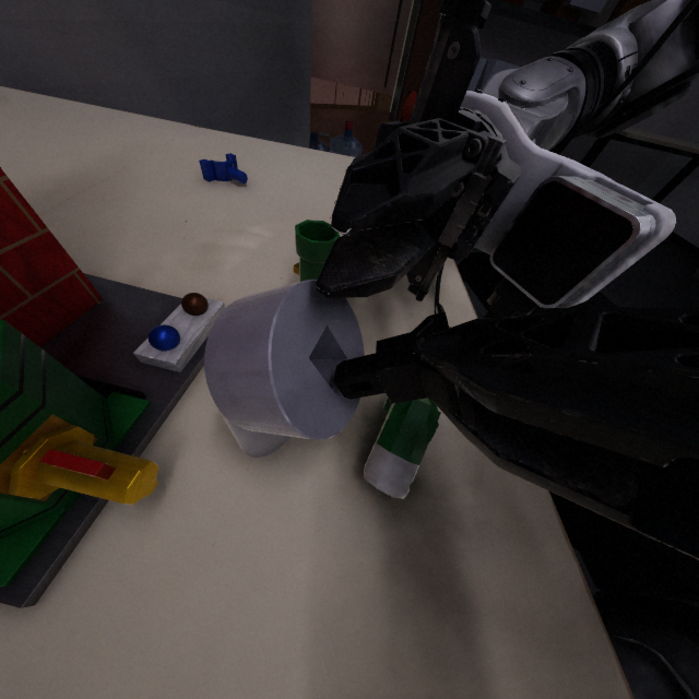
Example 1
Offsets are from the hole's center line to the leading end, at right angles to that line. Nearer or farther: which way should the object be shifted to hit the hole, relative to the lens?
Nearer
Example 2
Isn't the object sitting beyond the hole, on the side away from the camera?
Yes
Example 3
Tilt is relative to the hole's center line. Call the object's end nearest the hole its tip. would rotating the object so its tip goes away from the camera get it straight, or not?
yes
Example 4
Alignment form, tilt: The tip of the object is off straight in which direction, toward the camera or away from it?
The tip is off straight by 9° toward the camera.
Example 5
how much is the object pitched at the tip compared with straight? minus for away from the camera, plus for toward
+9°
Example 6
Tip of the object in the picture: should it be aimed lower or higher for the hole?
higher
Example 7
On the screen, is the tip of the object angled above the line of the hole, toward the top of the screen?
No
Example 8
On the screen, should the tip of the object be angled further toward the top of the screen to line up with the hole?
Yes
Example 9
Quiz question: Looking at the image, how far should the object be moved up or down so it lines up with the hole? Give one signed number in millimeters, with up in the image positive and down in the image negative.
+9.2 mm
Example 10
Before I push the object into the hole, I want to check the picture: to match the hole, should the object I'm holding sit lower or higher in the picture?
higher
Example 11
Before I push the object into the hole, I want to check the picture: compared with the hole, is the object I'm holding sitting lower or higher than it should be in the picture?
lower
